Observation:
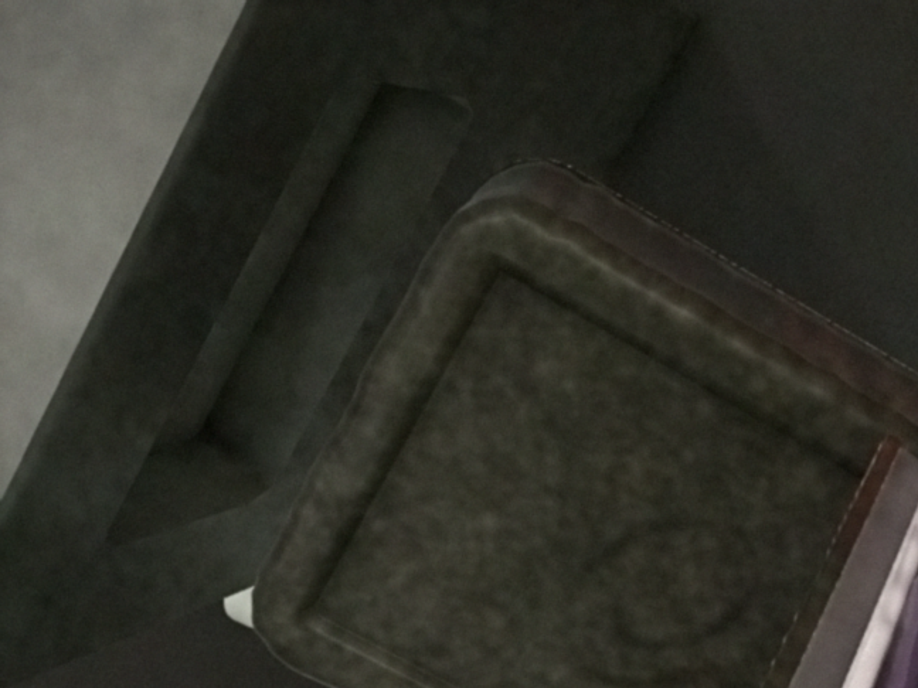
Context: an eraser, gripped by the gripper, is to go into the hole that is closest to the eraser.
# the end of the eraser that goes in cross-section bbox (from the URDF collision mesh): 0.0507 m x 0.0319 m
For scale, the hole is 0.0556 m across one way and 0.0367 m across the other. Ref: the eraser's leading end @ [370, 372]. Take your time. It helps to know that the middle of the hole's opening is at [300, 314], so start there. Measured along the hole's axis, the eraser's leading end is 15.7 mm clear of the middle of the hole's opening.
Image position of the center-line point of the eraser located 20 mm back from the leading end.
[551, 472]
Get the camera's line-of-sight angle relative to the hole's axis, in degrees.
69
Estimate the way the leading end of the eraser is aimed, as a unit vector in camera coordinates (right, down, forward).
[-0.86, -0.48, -0.18]
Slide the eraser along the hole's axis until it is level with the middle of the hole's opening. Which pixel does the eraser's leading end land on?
[240, 285]
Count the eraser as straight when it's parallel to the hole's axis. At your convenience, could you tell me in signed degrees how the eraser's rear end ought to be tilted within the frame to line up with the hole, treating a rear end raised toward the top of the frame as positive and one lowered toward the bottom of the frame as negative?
-5°
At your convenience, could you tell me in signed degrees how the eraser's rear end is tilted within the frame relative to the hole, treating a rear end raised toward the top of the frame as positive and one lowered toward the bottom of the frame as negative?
+5°
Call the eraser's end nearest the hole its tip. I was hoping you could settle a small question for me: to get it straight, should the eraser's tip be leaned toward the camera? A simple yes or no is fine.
No
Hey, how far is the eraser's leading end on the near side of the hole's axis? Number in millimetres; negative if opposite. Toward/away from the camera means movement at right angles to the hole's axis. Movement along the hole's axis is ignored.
17.7
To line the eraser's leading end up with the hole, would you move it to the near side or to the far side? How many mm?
17.7 mm to the far side
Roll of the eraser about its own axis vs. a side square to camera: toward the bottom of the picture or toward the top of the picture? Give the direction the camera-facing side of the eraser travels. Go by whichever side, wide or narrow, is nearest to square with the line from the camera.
Down
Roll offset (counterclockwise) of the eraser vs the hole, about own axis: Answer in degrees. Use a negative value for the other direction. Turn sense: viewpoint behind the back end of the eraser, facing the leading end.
1
